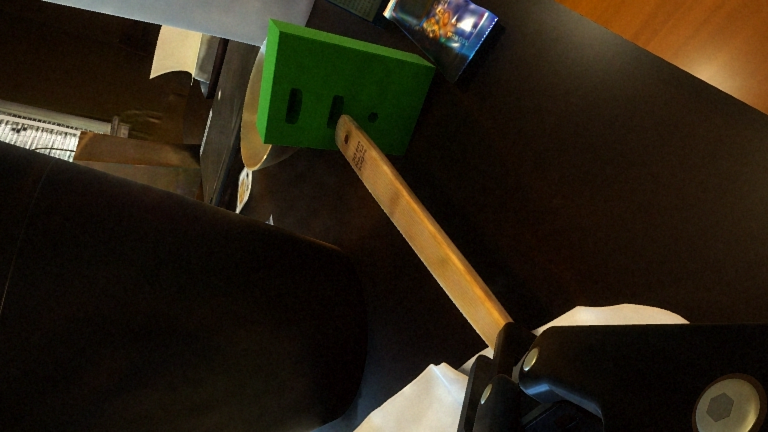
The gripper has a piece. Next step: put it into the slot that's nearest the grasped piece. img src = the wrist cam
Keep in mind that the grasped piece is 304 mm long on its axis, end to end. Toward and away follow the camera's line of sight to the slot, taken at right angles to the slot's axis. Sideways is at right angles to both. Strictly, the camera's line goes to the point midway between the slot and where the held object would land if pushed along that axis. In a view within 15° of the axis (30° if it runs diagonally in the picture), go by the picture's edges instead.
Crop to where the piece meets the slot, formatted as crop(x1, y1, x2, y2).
crop(270, 50, 420, 200)
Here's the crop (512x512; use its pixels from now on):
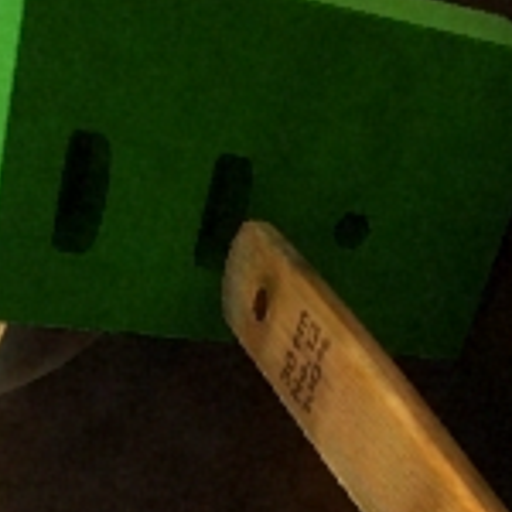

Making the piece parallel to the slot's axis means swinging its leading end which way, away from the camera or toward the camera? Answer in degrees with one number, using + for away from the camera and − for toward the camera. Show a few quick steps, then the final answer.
If it were straight, the piece would be seen about 32° from end-on
It's seen about 31° from end-on
Its rear end leans 32 - 31 = 1° toward the camera, so its leading end points away from the camera
Answer: -1

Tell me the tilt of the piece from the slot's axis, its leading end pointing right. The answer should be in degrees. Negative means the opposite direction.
-1

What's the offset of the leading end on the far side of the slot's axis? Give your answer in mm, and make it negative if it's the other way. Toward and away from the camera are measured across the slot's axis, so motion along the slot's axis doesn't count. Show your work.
Leading end at [241, 262], slot at [225, 213]
Gap along the axis ≈ 5.1 mm
Pushed straight in, it lands at [233, 251]
Its miss has a component of 35.6 px away from the camera
Scale that way ≈ 4.45 px/mm
Offset = 35.6 / 4.45 = 8.0 mm
Answer: 8.0
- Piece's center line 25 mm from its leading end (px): [285, 319]
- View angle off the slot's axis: 30 deg
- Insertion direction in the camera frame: [-0.40, -0.60, 0.69]
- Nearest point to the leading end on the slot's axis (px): [233, 224]
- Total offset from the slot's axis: 8.6 mm
